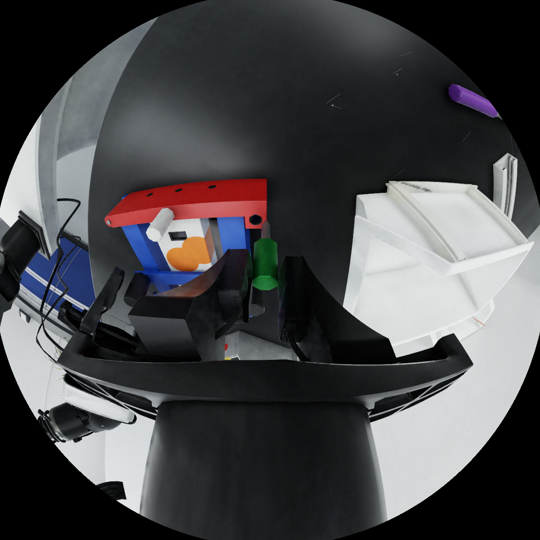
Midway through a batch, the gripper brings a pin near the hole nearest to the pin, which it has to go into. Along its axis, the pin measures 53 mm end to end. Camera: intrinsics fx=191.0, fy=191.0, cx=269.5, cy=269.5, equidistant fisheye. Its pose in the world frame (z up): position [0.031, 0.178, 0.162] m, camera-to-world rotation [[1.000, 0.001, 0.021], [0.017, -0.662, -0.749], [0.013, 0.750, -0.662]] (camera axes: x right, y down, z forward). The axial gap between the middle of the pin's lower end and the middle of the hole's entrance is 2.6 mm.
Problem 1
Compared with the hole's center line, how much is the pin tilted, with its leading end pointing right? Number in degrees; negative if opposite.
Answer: 0
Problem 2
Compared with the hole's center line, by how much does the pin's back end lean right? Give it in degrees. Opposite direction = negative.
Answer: 0
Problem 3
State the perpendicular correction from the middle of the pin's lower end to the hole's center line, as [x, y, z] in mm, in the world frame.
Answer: [-7.6, -0.3, 0.0]
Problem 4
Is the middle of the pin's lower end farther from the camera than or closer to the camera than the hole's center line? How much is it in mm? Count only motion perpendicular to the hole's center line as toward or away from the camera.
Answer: closer, 0.6 mm
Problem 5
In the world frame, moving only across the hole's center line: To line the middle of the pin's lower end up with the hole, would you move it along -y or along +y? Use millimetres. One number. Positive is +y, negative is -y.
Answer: -0.3
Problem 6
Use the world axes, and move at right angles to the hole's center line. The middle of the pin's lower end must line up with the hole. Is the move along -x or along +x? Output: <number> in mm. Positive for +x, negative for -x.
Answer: -7.6
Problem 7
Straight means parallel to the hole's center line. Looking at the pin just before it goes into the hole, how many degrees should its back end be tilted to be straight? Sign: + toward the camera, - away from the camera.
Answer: +4°
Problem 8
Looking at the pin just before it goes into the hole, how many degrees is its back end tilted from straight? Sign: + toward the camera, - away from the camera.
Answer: -4°
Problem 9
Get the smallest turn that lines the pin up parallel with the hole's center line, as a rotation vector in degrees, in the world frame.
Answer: [-4, 0, 0]
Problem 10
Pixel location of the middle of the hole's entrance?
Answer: (255, 220)
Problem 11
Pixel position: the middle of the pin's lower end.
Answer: (265, 221)
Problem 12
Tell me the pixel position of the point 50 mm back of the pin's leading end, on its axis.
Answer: (265, 279)
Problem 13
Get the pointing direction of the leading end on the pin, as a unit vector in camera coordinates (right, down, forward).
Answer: [0.00, -0.80, 0.60]
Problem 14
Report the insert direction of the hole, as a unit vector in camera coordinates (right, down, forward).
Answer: [-0.01, -0.75, 0.66]
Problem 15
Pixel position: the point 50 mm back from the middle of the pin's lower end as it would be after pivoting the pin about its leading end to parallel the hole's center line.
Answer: (265, 275)
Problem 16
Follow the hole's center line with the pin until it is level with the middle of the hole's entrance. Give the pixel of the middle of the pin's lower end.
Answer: (265, 219)
